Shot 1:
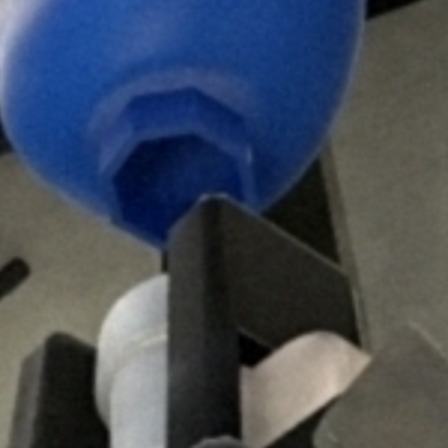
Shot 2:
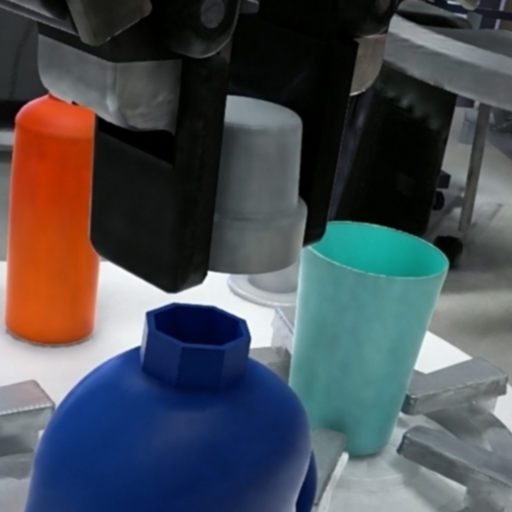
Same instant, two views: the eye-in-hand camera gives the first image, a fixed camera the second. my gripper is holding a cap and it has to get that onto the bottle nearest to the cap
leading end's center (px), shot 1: (205, 346)
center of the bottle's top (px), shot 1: (178, 190)
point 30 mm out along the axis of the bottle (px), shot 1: (183, 358)
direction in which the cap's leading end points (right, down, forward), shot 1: [-0.03, -0.71, 0.71]
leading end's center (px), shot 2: (226, 246)
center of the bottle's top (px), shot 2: (198, 324)
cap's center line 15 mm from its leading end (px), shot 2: (237, 160)
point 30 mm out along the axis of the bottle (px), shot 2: (223, 167)
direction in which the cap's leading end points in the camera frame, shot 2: [-0.17, 0.93, 0.34]
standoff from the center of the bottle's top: 19.1 mm
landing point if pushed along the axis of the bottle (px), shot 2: (210, 348)
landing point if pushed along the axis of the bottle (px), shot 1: (200, 244)
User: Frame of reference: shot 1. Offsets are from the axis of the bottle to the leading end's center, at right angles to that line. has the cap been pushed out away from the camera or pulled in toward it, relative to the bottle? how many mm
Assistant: pushed out away from the camera, 8.7 mm
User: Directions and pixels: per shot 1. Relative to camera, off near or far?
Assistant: Far
